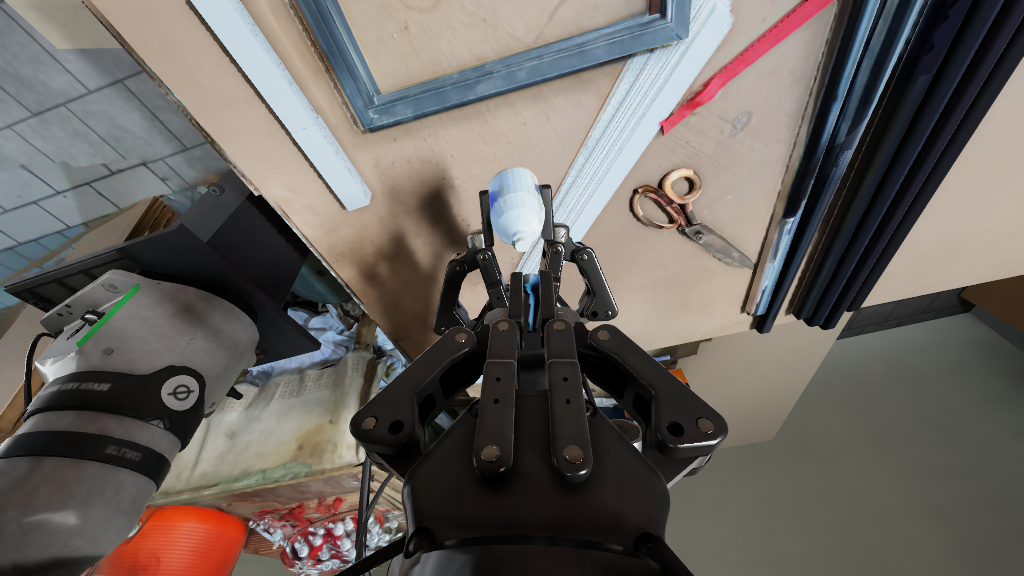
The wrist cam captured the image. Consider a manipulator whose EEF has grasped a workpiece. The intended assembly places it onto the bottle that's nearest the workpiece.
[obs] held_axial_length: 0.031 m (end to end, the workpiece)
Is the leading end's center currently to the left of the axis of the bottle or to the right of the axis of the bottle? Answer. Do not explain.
Right

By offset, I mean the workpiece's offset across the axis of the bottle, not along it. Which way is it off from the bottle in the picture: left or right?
Right

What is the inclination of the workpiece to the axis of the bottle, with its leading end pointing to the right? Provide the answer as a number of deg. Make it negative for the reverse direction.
10

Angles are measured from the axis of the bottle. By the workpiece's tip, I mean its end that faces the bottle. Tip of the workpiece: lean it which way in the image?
Left

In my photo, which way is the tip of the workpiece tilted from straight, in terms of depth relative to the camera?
Toward the camera

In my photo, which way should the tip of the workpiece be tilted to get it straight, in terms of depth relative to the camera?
Away from the camera

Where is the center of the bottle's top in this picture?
(522, 246)

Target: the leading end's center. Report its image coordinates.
(531, 279)

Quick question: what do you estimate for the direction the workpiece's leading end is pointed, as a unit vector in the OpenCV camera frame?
[0.06, -0.85, 0.53]

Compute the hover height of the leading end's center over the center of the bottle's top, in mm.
31 mm

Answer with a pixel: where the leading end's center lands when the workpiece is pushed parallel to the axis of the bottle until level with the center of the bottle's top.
(525, 245)

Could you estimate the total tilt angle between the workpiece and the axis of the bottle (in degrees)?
16 degrees
